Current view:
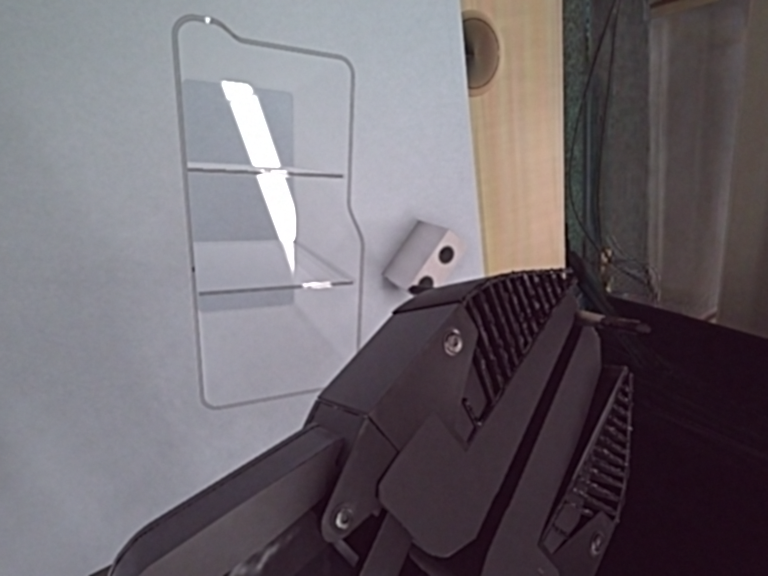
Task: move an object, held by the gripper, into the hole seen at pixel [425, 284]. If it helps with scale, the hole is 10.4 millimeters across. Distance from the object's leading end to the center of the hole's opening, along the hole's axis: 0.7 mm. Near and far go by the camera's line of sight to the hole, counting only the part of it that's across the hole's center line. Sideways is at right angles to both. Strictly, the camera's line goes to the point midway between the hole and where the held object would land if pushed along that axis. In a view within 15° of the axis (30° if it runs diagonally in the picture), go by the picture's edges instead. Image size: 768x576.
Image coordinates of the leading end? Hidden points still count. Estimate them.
(411, 289)
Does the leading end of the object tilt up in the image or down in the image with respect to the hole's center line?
Down
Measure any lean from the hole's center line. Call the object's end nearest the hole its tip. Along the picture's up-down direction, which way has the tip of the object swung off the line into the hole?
Downward
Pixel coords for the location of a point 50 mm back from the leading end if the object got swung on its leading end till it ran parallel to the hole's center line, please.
(460, 318)
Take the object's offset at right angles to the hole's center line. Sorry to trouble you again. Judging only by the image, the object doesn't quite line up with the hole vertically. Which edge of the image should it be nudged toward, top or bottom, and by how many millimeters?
Top, 6.6 mm
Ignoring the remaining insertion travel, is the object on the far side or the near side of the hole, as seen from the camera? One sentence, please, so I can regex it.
It is on the near side.
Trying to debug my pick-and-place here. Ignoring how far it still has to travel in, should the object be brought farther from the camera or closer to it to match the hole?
Farther
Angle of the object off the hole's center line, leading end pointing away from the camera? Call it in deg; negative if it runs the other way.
+11.1
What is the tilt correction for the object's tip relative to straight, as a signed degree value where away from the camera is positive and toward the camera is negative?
-11.1°
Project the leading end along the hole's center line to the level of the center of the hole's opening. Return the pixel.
(411, 289)
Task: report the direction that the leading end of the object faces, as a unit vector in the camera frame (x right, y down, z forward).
[-0.34, -0.07, 0.94]
